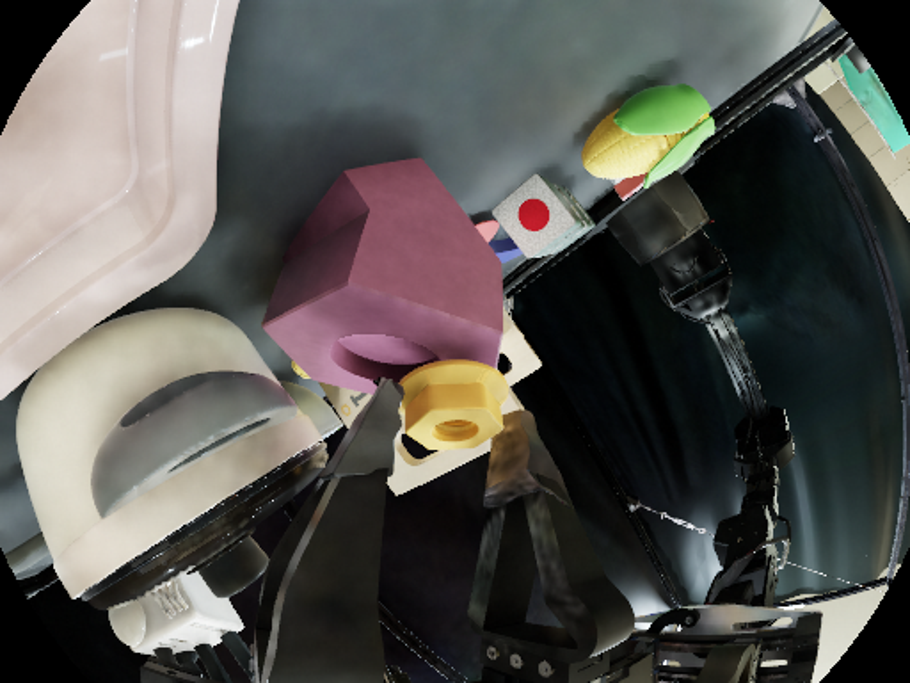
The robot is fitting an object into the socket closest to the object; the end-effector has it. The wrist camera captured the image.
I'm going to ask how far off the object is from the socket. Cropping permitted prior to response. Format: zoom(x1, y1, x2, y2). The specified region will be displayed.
zoom(310, 260, 700, 650)
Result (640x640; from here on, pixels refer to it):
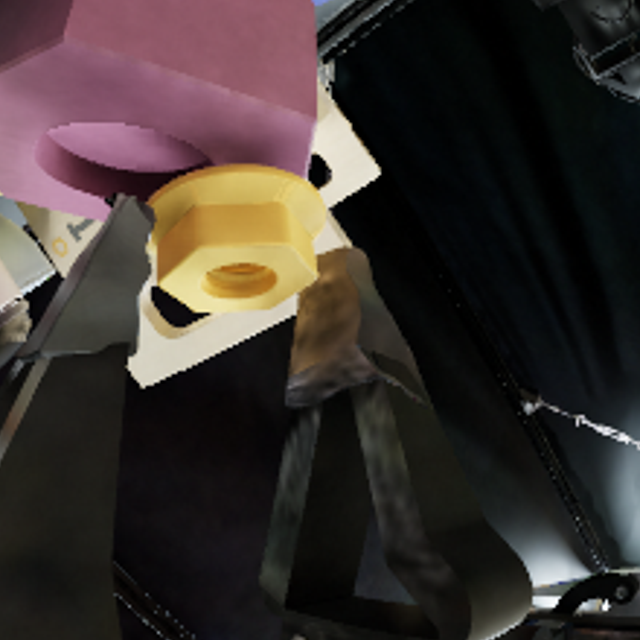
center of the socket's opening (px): (124, 168)
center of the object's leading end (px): (233, 221)
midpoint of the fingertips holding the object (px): (240, 222)
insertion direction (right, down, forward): [0.05, -0.88, 0.47]
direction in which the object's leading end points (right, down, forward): [-0.08, -0.74, 0.67]
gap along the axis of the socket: 8.7 mm
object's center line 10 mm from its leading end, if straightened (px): (230, 273)
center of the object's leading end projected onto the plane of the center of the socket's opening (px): (236, 178)

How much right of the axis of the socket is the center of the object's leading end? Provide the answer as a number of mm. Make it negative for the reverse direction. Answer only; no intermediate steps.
21.7

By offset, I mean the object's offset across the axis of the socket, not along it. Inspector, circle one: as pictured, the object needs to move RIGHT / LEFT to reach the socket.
Left

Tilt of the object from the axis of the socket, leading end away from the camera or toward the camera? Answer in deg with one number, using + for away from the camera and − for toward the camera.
15

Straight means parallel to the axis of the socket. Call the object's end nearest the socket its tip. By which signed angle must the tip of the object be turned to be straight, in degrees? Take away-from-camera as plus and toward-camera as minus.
-15°
